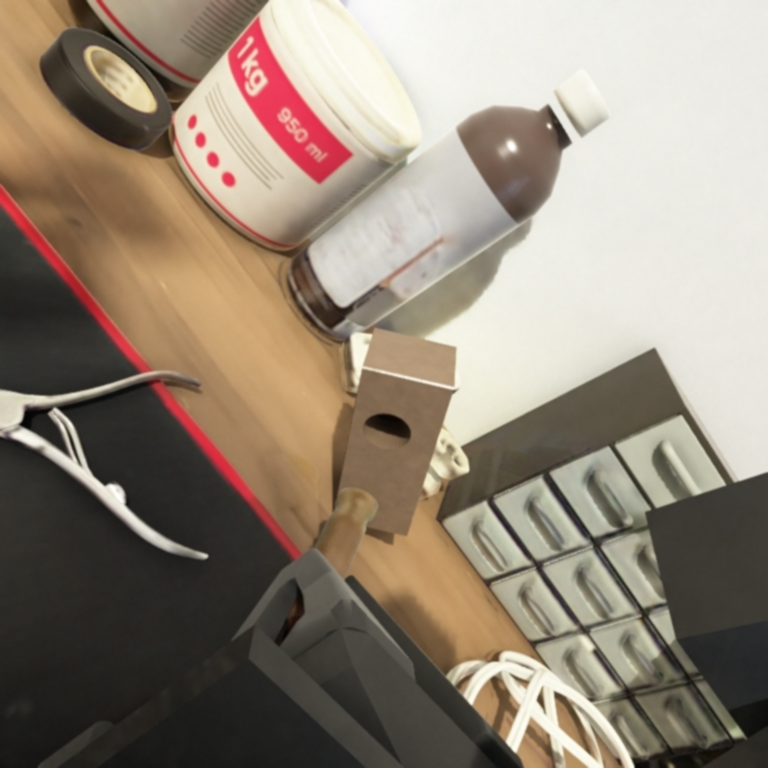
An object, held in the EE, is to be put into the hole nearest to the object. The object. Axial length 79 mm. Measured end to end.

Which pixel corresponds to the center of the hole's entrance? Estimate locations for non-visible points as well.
(386, 431)
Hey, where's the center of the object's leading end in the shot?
(359, 499)
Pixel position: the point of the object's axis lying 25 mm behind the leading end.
(336, 553)
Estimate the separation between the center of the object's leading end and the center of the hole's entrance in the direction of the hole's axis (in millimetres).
34.9 mm
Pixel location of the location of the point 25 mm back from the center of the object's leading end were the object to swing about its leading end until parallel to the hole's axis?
(346, 553)
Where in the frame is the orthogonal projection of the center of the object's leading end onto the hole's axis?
(374, 490)
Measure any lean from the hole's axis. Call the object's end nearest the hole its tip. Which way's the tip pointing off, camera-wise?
Toward the camera.
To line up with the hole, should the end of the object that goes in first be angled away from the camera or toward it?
away
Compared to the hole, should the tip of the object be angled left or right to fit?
Left.
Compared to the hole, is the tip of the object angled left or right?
Right.
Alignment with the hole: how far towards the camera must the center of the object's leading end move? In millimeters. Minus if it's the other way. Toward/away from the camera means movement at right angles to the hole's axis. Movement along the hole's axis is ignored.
5.9
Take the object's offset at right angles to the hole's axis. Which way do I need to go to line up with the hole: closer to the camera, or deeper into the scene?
Closer to the camera.
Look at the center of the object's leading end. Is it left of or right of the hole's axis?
left
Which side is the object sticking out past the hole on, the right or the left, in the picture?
left
